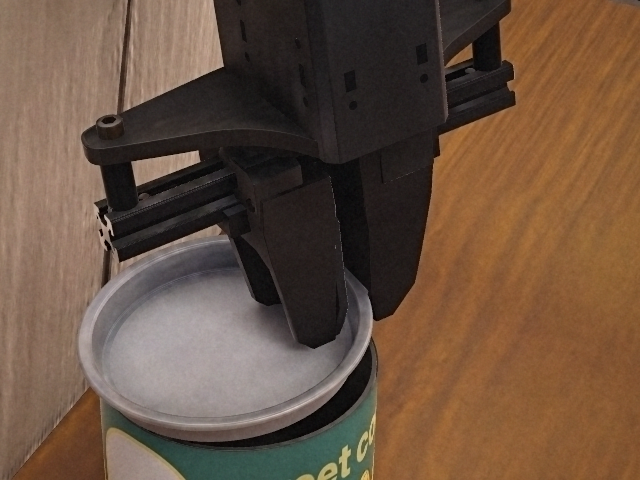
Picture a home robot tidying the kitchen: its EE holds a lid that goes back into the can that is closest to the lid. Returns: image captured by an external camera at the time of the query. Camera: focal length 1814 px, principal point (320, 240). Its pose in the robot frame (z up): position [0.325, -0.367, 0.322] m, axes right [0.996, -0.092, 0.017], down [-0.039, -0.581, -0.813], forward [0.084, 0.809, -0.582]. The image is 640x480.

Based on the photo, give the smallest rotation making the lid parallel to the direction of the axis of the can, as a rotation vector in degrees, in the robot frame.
[-2, 6, 0]
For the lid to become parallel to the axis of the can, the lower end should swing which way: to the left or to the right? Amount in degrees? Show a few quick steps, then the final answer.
Lower end at (228, 352)
10 mm back along its center line: (223, 318)
If it were straight, that would be at (227, 317)
The difference has a component of 4.4 px to the left
At about 4.45 px/mm, that's 4.4 / 4.45 = 1.0 mm
Its back end leans asin(1.0 / 10) = 6° that way, so its lower end points to the right
Answer: Left, 6°
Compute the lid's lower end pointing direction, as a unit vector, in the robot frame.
[0.10, 0.03, -0.99]
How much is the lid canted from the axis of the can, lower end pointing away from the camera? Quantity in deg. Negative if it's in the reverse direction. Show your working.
If it were straight, the lid would be seen about 51° from end-on
It's seen about 49° from end-on
Its back end leans 51 - 49 = 2° nearer to the camera, so its lower end points further from the camera
Answer: 2
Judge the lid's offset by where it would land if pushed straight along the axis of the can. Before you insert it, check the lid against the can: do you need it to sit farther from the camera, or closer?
Farther
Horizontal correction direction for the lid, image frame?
right
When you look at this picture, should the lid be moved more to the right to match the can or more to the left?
right
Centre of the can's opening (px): (238, 359)
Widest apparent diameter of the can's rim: 268 px
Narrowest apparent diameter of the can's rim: 169 px
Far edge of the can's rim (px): (236, 279)
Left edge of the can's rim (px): (103, 362)
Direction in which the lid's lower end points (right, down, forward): [0.08, 0.79, 0.61]
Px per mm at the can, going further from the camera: 2.7
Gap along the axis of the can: 5.6 mm
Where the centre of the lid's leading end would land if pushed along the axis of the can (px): (228, 371)
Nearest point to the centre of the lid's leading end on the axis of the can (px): (238, 340)
